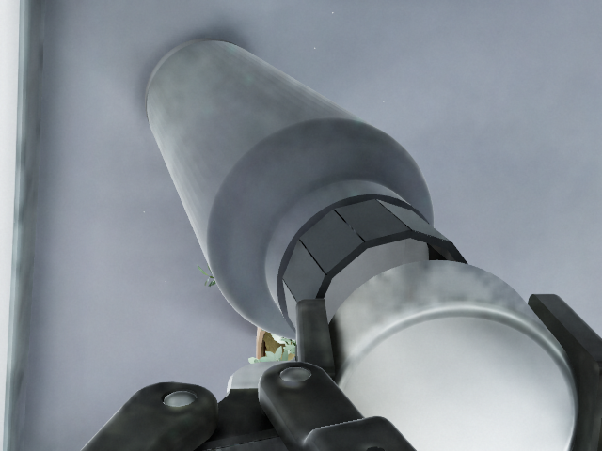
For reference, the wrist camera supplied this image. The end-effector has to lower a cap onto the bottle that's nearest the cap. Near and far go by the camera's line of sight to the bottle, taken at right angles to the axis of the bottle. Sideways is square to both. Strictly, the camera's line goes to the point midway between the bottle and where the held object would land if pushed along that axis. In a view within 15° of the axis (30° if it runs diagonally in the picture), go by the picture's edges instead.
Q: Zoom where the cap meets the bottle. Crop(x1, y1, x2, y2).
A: crop(210, 91, 570, 451)
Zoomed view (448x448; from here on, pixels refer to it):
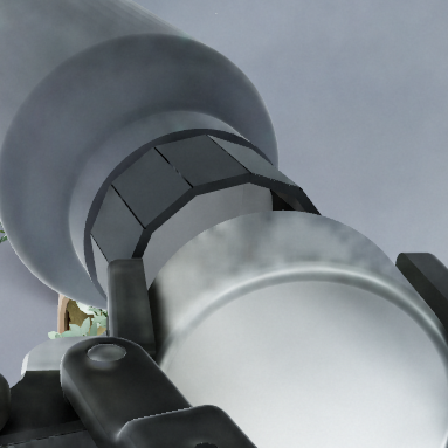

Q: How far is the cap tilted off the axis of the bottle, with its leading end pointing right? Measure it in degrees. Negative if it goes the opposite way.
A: 9

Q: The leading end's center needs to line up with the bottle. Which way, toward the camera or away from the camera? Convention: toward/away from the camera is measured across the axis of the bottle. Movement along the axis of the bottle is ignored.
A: toward

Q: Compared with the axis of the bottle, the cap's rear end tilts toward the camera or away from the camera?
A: toward

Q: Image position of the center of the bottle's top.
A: (231, 280)

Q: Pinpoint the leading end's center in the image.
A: (274, 341)

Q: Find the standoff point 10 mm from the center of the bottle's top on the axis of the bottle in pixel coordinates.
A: (253, 306)

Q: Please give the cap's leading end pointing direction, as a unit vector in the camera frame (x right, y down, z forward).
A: [0.00, -0.27, 0.96]

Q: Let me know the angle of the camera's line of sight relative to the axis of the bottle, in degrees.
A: 37°

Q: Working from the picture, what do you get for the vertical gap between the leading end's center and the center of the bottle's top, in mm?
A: 14.6 mm

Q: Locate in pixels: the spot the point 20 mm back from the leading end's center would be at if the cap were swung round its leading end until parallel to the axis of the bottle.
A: (330, 408)

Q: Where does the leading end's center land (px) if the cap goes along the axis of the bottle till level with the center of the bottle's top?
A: (241, 302)
